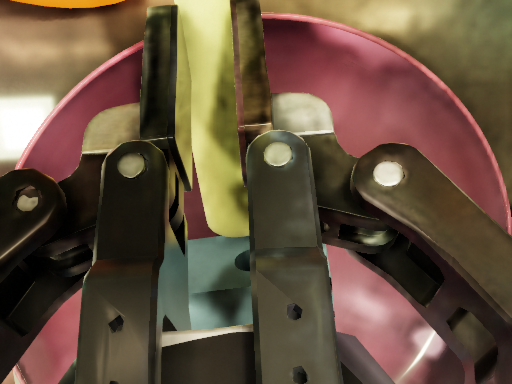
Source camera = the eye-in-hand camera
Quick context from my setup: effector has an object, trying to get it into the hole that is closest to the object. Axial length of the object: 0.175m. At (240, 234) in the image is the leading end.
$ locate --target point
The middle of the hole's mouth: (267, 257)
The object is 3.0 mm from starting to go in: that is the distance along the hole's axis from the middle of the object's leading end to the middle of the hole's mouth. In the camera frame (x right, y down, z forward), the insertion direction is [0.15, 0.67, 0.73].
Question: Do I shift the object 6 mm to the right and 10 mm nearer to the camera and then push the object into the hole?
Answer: No. Tilt the object's rear end 4.4° to the left and 3.4° nearer to the camera, pivoting on its leading end. Then make that move, and push it straight in.
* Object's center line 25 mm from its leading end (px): (231, 177)
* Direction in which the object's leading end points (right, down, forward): [0.09, 0.73, 0.68]
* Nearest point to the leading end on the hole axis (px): (265, 252)
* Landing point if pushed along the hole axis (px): (242, 239)
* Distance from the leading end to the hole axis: 12 mm
